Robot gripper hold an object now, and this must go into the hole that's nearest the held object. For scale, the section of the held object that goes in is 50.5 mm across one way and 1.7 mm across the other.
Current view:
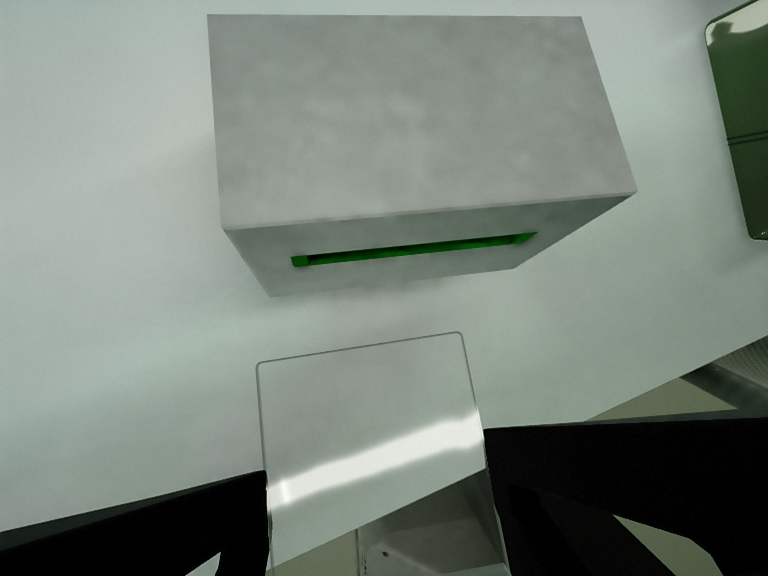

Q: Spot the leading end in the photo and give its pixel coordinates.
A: (359, 346)
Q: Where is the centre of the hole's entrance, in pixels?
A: (417, 249)
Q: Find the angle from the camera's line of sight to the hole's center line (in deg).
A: 72.7°
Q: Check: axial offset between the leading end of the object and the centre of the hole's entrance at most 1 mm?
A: no
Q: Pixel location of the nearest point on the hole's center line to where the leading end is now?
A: (433, 335)
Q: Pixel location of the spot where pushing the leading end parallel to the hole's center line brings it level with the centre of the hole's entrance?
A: (347, 258)
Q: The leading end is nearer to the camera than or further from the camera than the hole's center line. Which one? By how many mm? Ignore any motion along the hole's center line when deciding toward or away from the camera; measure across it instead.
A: nearer, 2 mm
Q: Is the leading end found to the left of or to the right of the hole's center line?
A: left
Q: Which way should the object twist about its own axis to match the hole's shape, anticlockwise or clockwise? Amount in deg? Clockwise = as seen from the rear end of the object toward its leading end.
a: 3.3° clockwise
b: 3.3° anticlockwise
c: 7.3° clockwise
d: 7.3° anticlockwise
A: c
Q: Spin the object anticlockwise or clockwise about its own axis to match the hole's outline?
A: clockwise
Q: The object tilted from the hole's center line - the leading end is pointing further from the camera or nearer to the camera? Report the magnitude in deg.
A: further, 0.4°
